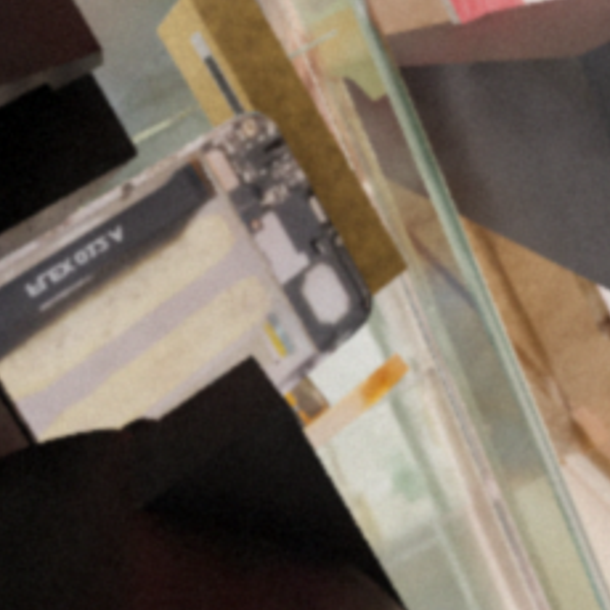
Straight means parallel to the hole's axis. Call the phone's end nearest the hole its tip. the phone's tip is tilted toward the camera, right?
no
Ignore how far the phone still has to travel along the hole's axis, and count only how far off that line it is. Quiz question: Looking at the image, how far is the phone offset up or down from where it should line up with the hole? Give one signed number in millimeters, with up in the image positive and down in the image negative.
-26.0 mm
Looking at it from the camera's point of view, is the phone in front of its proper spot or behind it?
front
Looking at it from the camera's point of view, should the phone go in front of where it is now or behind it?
behind
